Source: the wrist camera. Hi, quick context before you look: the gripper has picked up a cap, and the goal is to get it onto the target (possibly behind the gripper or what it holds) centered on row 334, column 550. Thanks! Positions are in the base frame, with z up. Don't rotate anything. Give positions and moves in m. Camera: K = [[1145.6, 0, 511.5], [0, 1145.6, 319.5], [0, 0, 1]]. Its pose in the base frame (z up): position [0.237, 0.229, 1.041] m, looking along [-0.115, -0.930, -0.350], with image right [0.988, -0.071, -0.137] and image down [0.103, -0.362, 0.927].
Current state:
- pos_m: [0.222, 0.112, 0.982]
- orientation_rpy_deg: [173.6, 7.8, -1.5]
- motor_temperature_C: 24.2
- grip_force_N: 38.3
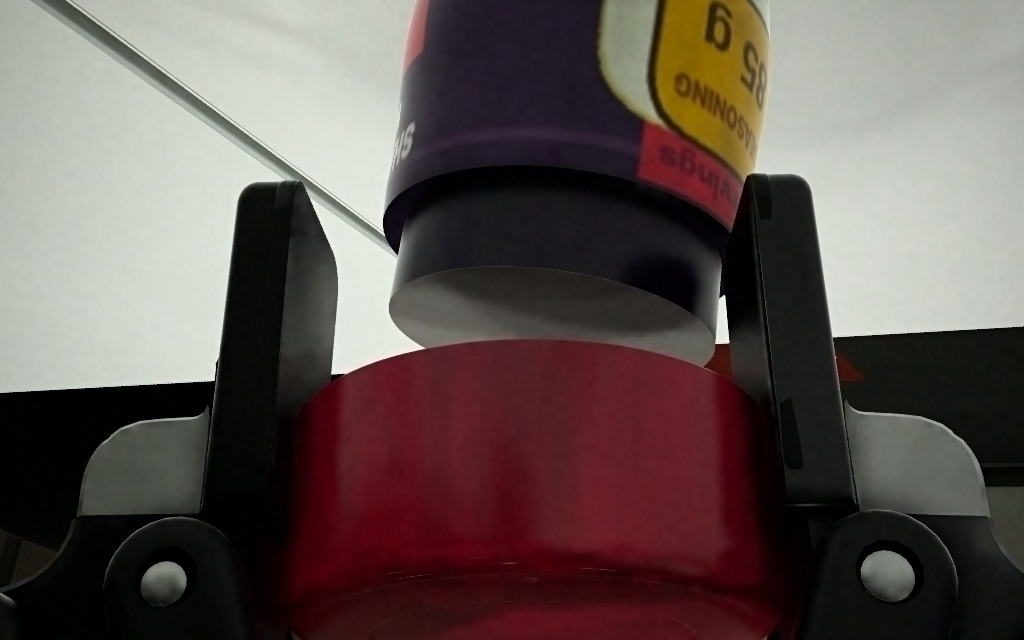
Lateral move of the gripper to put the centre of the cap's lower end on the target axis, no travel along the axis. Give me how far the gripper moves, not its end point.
[-0.001, -0.017, 0.000]
